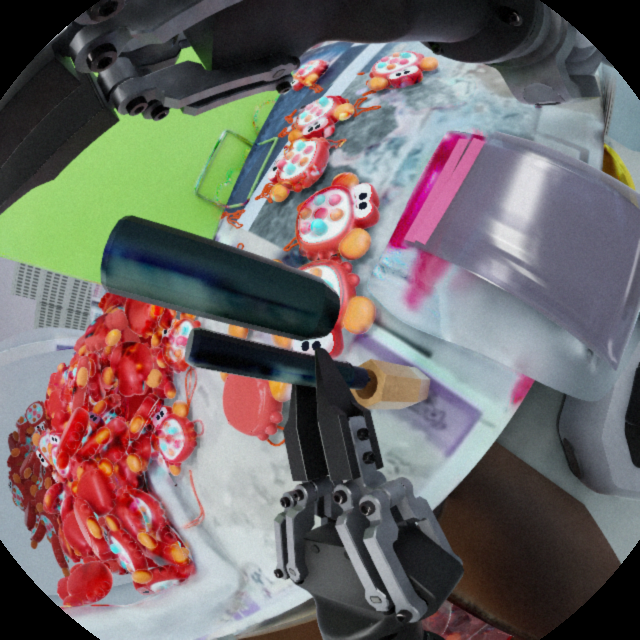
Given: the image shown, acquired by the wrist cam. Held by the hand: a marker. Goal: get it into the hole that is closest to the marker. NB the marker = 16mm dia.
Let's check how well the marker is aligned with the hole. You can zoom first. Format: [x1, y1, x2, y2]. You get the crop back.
[260, 340, 390, 470]
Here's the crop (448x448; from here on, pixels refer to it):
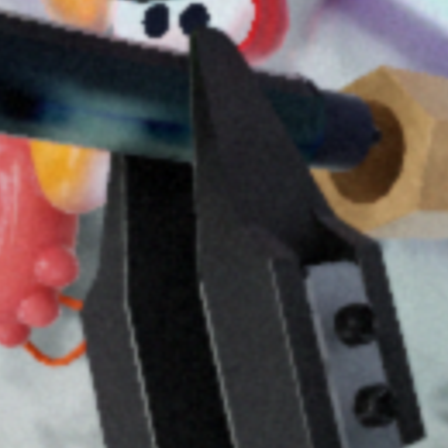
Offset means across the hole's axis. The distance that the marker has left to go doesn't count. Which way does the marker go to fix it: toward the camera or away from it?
Away from the camera, 4.6 mm.
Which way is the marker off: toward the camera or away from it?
Toward the camera, 4.6 mm.
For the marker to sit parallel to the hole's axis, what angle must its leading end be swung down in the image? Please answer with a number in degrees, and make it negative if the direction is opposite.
-0.8
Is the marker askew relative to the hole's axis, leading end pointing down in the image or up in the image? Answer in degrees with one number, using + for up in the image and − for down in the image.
-0.8
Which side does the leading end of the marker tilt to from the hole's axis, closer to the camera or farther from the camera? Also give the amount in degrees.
Farther, 1.2°
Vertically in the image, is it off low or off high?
High
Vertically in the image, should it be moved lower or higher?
Lower
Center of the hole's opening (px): [364, 152]
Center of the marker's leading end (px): [378, 137]
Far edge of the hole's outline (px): [327, 147]
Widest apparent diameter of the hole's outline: 105 px
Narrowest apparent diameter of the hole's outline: 77 px
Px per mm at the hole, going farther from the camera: 4.2
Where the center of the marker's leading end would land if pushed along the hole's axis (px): [386, 138]
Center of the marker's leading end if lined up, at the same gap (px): [356, 151]
